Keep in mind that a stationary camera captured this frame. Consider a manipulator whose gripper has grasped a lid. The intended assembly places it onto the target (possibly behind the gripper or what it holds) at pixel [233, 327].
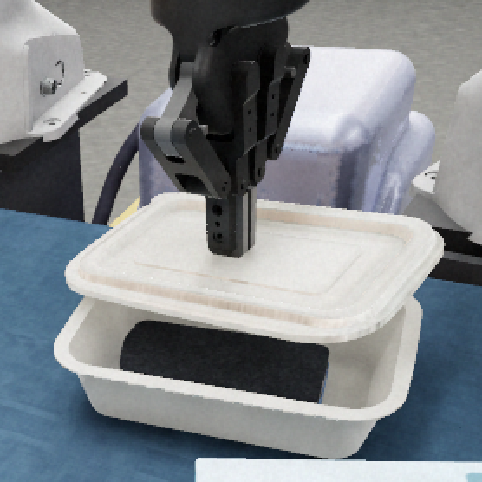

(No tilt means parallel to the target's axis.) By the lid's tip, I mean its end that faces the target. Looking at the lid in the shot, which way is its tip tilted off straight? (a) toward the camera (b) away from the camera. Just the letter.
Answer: a
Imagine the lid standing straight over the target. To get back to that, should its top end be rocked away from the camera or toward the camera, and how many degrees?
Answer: Toward the camera, 2 degrees.
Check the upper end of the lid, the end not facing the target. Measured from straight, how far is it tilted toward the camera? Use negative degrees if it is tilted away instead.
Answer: -2°
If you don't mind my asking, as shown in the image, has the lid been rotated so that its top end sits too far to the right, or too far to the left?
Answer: Its top end sits 5° too far to the left.
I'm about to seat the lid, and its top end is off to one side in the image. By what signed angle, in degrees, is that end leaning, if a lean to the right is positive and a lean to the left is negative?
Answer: -5°
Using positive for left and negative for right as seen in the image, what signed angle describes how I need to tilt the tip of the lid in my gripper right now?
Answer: 5°
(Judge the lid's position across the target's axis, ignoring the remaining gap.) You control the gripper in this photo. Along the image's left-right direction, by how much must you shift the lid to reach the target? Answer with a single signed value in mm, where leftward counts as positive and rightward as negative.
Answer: +2 mm
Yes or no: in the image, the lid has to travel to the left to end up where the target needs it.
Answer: Yes
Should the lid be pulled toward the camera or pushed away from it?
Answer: pulled
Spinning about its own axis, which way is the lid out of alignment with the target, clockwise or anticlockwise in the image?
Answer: It's out clockwise.
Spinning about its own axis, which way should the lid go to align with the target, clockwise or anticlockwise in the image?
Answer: It should go anticlockwise.
